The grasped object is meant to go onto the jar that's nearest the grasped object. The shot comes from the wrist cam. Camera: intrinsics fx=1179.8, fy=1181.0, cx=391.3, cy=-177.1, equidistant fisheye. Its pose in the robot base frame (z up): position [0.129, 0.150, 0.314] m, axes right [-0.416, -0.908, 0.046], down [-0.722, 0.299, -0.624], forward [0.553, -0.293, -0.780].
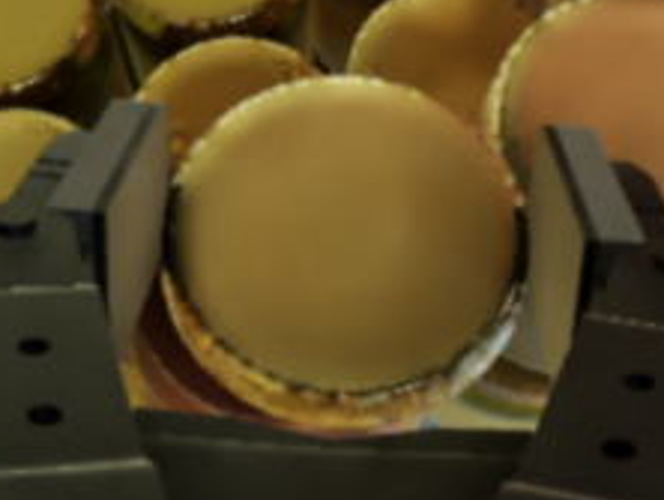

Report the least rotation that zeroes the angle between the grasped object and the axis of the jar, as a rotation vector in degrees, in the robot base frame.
[-3, -6, 0]
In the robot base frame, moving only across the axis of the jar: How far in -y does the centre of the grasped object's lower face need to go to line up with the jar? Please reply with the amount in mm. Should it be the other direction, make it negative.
-9.2
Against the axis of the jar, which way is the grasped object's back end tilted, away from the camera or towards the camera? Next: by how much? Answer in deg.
away, 7 degrees
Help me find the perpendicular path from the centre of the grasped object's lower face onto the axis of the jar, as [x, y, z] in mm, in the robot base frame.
[4.0, 9.2, 0.0]
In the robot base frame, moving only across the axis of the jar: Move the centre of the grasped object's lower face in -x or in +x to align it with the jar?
+x
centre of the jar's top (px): (274, 266)
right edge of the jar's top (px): (425, 258)
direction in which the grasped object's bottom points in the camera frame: [-0.06, 0.71, 0.70]
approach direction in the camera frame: [-0.05, 0.62, 0.78]
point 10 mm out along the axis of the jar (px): (271, 245)
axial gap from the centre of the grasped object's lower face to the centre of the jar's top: 4.6 mm
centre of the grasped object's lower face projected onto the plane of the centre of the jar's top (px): (344, 267)
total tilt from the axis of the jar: 7 degrees
